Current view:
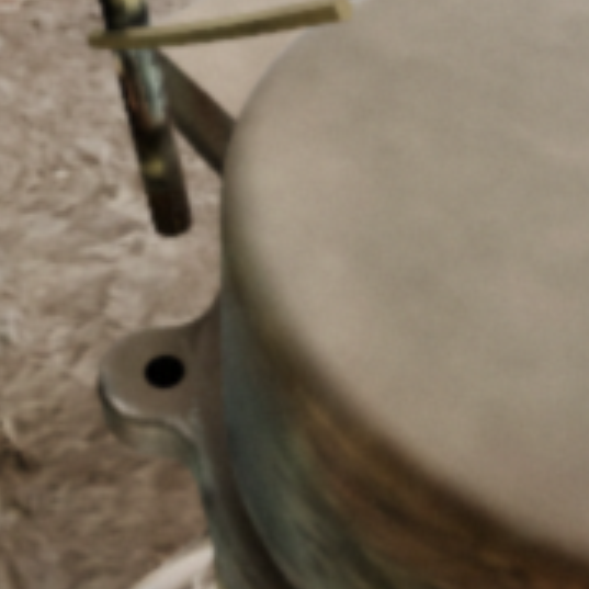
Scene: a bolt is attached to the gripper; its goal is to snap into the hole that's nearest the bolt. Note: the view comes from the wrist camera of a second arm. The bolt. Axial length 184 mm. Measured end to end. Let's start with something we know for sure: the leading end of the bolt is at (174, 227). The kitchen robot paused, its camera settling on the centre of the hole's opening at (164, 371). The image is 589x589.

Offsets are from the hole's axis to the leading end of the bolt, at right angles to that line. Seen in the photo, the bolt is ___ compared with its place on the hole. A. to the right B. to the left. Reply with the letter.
A
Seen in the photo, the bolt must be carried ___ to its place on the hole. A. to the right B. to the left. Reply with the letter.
B
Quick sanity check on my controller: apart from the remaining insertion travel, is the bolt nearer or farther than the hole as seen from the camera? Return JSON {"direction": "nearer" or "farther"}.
{"direction": "farther"}
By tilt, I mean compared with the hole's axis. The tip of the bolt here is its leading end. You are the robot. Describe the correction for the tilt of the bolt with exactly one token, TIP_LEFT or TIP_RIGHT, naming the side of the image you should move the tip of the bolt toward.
TIP_LEFT
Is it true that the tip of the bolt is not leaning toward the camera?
No
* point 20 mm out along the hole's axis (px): (153, 286)
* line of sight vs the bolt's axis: 53°
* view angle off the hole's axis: 34°
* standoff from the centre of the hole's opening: 24 mm
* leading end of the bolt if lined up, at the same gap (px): (150, 265)
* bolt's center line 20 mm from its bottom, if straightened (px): (163, 114)
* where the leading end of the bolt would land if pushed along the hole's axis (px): (184, 335)
